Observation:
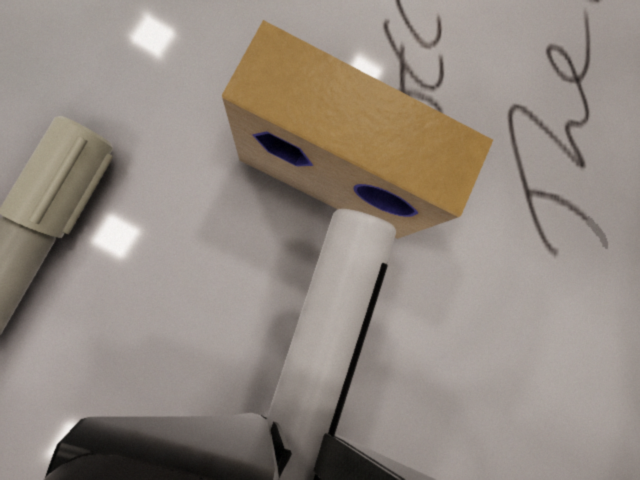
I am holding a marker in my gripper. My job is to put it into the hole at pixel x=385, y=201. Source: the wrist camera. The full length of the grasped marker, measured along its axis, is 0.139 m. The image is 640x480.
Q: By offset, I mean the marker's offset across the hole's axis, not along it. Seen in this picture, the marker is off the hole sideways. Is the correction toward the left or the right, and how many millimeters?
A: Toward the right, 3 mm

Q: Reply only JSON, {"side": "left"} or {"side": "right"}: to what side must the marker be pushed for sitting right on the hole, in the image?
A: {"side": "right"}

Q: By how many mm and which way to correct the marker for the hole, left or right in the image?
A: 3 mm right

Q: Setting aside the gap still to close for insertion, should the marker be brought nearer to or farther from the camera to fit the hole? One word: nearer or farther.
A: farther

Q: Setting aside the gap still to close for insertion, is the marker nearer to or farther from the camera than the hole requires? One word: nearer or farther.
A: nearer

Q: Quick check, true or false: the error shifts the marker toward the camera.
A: True

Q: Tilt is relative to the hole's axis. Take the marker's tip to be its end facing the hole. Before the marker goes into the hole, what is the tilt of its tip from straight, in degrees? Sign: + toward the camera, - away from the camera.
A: +5.9°

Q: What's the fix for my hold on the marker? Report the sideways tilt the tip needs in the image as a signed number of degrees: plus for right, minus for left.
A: 7.0°

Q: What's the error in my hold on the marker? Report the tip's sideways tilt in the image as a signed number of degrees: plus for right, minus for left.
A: -7.0°
